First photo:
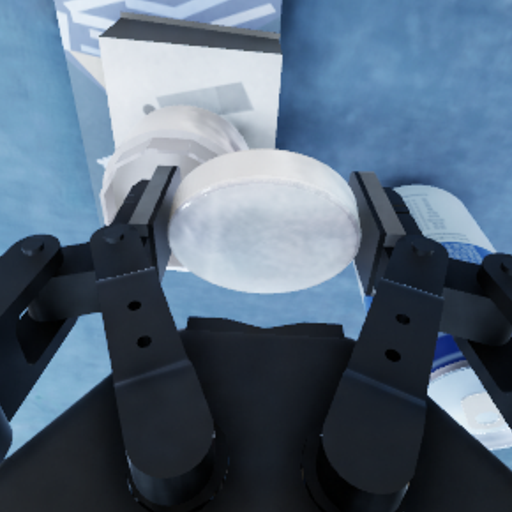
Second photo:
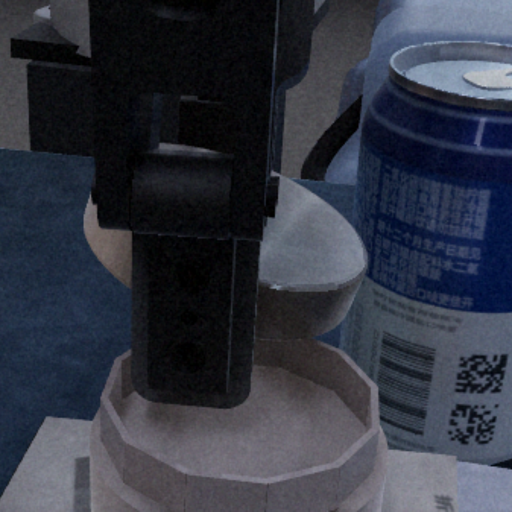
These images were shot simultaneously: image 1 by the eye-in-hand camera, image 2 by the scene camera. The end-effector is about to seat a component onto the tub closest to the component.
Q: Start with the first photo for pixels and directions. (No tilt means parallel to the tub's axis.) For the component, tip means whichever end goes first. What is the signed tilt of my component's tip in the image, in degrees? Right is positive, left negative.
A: -4°

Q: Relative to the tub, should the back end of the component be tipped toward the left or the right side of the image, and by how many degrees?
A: Toward the left side, 4 degrees

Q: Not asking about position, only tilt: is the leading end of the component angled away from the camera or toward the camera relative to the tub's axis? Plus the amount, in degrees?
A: toward, 16°

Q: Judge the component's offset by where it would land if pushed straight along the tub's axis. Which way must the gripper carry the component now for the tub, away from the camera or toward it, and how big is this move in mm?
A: Away from the camera, 14.0 mm.

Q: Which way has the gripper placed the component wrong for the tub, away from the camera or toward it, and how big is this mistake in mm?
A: Toward the camera, 14.0 mm.
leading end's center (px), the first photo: [262, 215]
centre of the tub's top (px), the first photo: [171, 214]
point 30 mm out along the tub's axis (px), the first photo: [151, 269]
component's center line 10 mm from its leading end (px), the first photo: [262, 240]
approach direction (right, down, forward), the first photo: [0.08, -0.55, 0.83]
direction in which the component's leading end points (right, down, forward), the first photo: [0.07, -0.76, 0.64]
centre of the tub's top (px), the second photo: [241, 391]
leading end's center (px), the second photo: [216, 259]
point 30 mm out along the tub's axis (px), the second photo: [249, 246]
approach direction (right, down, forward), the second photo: [-0.03, 0.90, 0.44]
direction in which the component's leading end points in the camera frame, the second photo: [-0.31, 0.85, 0.44]
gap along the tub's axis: 10.2 mm
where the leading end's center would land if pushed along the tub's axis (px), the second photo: [214, 302]
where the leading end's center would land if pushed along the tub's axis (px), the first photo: [263, 198]
